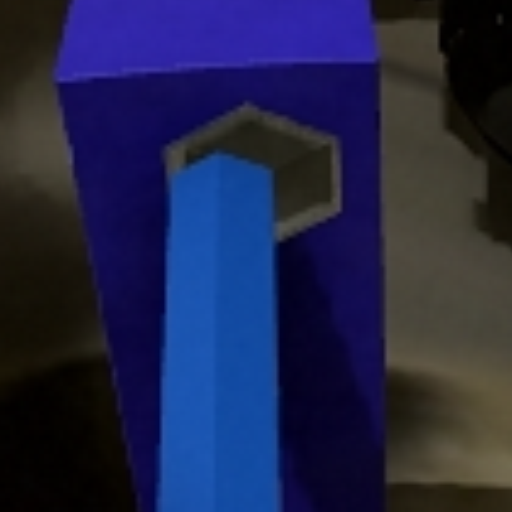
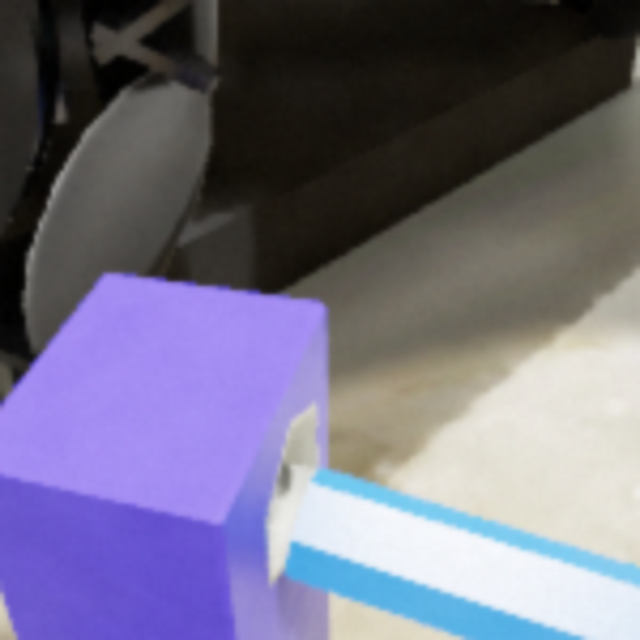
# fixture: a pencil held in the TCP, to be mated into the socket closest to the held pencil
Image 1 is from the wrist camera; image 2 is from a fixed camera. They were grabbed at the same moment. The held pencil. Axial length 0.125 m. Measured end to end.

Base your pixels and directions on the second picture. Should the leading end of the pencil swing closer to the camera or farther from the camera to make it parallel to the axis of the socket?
Farther
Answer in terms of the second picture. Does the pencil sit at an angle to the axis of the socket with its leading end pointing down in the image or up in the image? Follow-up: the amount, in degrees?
Up, 6°
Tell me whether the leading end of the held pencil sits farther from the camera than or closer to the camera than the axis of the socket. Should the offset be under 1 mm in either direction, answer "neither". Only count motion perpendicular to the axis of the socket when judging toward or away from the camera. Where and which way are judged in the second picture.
Closer
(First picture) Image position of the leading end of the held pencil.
(223, 192)
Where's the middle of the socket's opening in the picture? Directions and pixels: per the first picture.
(253, 179)
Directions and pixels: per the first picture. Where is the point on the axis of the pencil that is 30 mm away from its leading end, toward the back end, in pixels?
(221, 441)
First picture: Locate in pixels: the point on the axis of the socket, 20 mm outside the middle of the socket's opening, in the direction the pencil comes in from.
(254, 303)
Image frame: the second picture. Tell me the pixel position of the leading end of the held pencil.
(301, 520)
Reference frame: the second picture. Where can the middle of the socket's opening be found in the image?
(294, 491)
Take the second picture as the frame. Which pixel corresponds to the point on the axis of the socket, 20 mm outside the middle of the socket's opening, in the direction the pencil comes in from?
(548, 544)
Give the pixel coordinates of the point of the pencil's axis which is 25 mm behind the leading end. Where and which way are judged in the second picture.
(623, 626)
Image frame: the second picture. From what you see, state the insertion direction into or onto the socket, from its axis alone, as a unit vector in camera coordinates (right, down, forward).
[-0.92, -0.16, 0.34]
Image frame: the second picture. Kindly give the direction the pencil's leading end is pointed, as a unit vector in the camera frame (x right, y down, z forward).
[-0.93, -0.28, 0.25]
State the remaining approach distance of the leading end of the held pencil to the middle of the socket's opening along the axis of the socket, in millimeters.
1.4 mm
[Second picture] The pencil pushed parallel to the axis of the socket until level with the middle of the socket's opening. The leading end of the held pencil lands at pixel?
(285, 517)
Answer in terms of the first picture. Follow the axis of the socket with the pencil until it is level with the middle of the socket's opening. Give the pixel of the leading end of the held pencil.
(223, 184)
